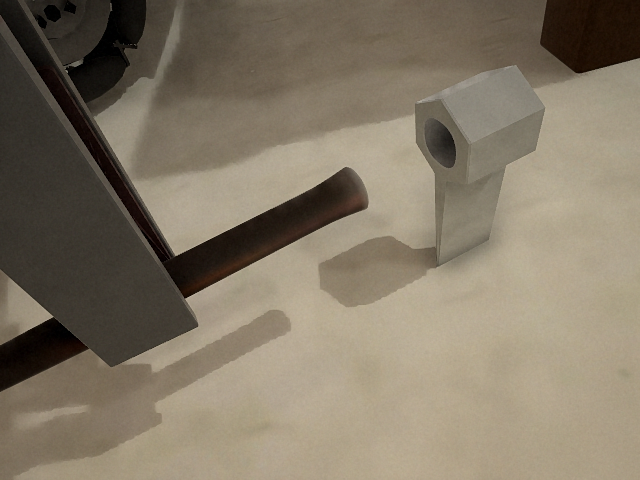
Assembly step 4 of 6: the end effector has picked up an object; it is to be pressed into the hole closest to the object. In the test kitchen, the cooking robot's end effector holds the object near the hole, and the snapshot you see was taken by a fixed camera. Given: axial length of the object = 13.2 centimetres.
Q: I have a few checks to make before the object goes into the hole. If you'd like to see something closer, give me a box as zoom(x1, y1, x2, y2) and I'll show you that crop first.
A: zoom(150, 10, 470, 330)
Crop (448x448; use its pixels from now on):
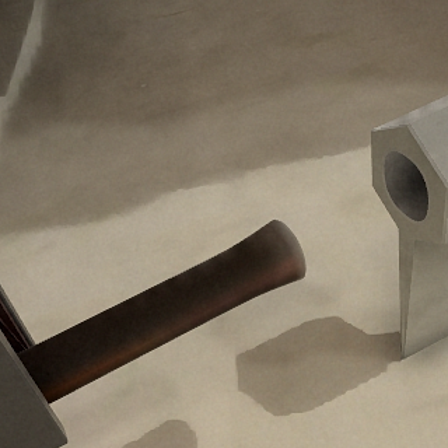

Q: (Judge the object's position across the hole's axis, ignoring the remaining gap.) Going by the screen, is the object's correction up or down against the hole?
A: The correction is up on the screen.

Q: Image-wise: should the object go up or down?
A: Up

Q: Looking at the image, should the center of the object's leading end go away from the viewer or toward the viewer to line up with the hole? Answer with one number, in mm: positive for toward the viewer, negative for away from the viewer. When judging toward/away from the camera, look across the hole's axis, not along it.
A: -1.2

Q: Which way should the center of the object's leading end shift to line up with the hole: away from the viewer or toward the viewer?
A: Away

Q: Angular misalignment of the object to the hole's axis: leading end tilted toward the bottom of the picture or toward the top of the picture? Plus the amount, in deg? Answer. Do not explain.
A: 1° up
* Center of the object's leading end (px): [294, 246]
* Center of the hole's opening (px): [405, 186]
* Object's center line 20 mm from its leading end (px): [196, 295]
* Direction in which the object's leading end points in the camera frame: [0.88, -0.46, 0.16]
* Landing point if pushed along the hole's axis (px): [410, 190]
